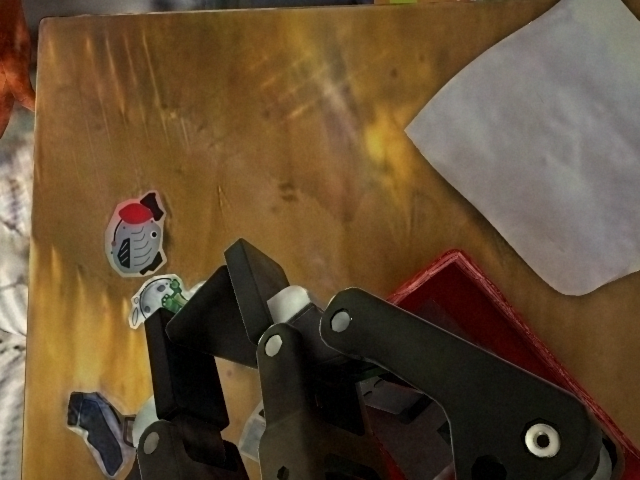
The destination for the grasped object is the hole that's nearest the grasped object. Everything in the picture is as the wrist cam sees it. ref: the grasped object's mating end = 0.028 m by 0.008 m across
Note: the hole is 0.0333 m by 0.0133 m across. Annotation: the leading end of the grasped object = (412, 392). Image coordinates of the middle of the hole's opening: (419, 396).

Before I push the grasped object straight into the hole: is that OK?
Not yet. Swing the grasped object's tail end 3° nearer to the camera, pivoting on its leading end. Shift the grasped object 2.8 mm nearer to the camera. Then guide it straight in.
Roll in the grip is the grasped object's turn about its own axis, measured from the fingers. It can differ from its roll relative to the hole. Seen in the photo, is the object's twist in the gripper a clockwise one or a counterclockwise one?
It's a counterclockwise twist.
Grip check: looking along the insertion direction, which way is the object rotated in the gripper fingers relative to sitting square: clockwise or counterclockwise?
Counterclockwise
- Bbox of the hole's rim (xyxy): [392, 368, 447, 424]
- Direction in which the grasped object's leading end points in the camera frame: [0.51, 0.38, 0.77]
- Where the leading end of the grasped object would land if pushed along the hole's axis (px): (414, 393)
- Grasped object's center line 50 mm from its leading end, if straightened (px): (373, 377)
